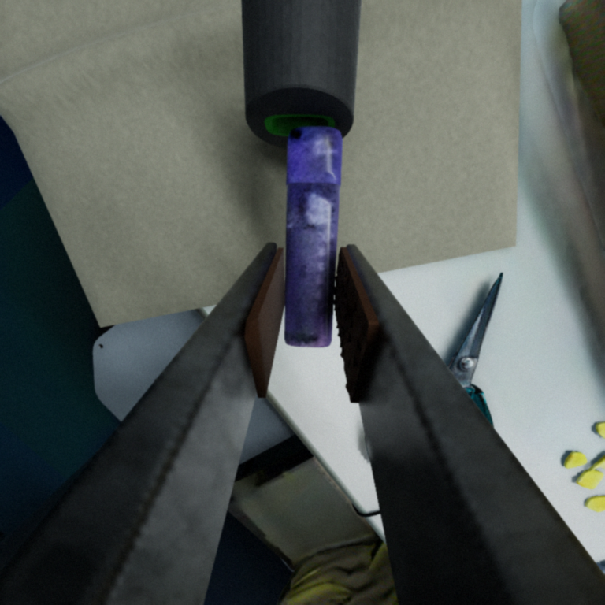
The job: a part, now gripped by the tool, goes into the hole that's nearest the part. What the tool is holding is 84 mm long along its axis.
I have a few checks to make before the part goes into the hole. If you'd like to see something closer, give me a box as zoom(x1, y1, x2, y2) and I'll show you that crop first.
zoom(190, 80, 440, 330)
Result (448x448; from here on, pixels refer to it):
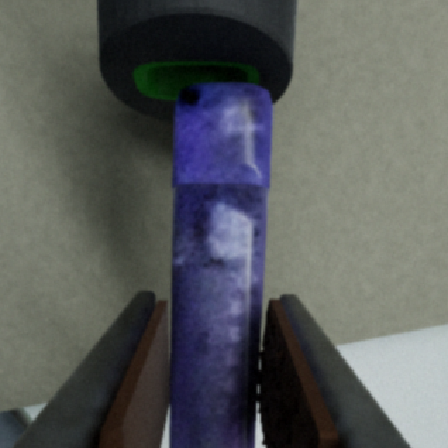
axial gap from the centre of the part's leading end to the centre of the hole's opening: 3.1 mm
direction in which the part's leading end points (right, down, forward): [0.03, -0.98, -0.17]
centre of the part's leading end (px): x=224, y=95
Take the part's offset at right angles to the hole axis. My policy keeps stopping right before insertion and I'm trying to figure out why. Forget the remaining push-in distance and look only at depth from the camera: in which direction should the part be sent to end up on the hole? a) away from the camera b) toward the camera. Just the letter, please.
a
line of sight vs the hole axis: 64°
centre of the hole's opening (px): x=196, y=82
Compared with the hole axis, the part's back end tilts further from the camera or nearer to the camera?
nearer
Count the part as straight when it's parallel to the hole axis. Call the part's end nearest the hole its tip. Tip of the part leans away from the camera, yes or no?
Yes
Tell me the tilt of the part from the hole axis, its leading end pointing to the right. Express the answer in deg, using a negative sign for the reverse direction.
0
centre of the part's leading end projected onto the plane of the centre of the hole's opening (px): x=224, y=78
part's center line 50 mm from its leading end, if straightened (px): x=216, y=334
